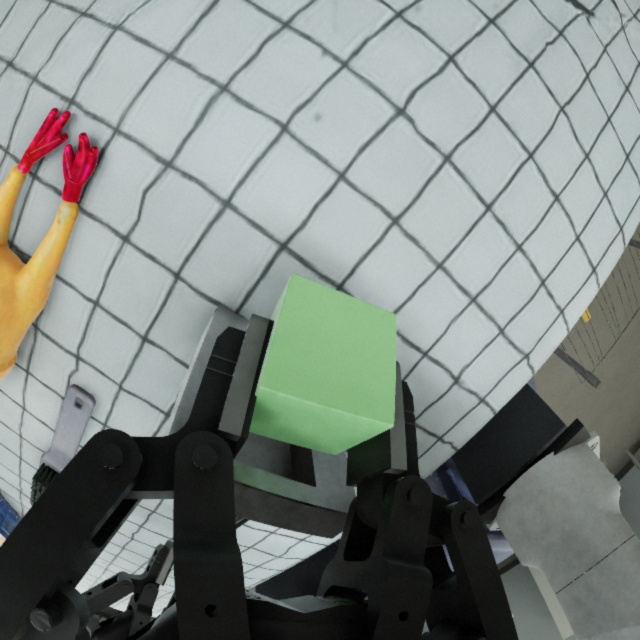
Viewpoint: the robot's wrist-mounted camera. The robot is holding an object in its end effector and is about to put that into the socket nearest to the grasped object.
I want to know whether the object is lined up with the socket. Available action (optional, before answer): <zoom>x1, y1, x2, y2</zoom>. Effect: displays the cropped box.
<zoom>120, 250, 430, 560</zoom>
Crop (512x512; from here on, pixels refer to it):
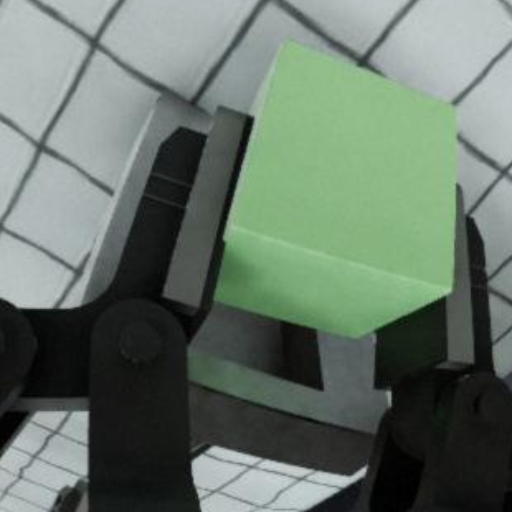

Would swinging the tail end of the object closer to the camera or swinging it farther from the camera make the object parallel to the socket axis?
farther

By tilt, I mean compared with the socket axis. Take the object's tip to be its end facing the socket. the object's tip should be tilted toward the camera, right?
yes

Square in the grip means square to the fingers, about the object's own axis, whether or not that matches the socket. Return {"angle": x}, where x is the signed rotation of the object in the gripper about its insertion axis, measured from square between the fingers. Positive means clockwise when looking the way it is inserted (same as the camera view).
{"angle": 2}

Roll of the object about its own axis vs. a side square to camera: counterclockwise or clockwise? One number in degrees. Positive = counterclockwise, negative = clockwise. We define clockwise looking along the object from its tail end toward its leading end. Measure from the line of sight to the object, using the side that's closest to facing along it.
+27
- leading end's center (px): (292, 236)
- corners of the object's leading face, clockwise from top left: (235, 139), (375, 188), (356, 339), (190, 293)
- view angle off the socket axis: 52 degrees
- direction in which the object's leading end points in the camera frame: [-0.37, 0.54, 0.76]
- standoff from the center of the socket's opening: 20.5 mm
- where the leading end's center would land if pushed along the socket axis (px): (244, 296)
